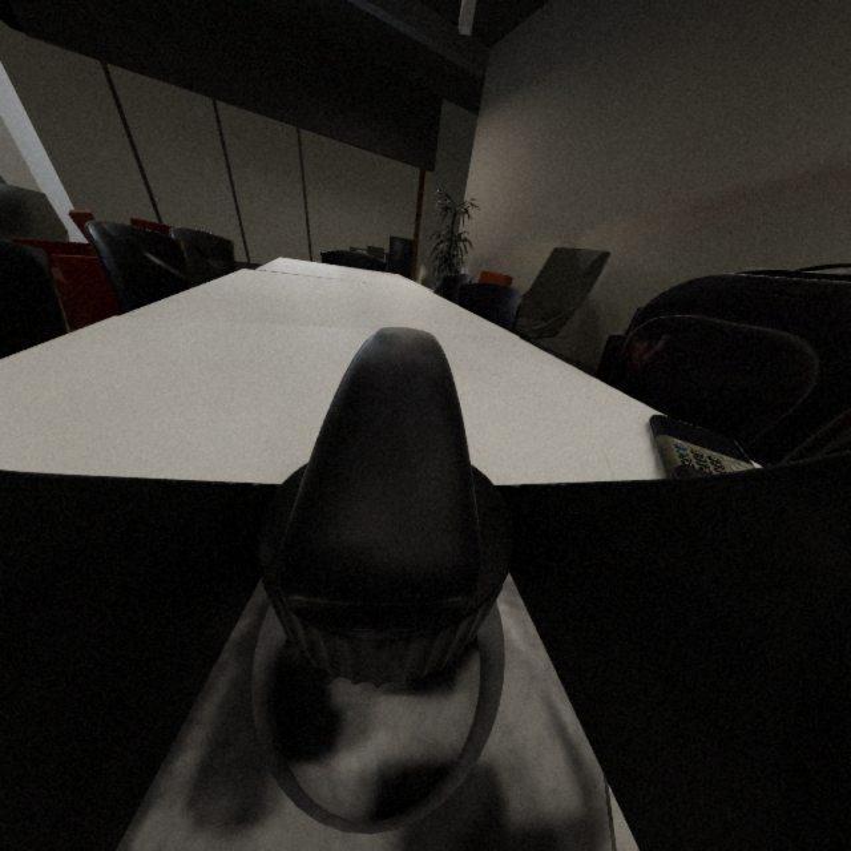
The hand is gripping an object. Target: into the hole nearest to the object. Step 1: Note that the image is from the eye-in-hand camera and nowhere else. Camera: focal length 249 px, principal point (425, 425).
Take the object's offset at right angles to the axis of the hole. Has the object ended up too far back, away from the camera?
Yes
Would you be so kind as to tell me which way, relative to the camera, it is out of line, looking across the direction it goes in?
Away from the camera
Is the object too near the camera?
No
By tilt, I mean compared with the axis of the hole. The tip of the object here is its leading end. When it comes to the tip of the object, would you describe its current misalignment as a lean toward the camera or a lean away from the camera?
Toward
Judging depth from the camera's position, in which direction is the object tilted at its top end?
Away from the camera's position
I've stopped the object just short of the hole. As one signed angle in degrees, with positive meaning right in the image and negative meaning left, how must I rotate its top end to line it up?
2°
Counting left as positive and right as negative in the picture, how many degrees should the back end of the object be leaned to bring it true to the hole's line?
-2°
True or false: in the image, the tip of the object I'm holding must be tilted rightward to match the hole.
False
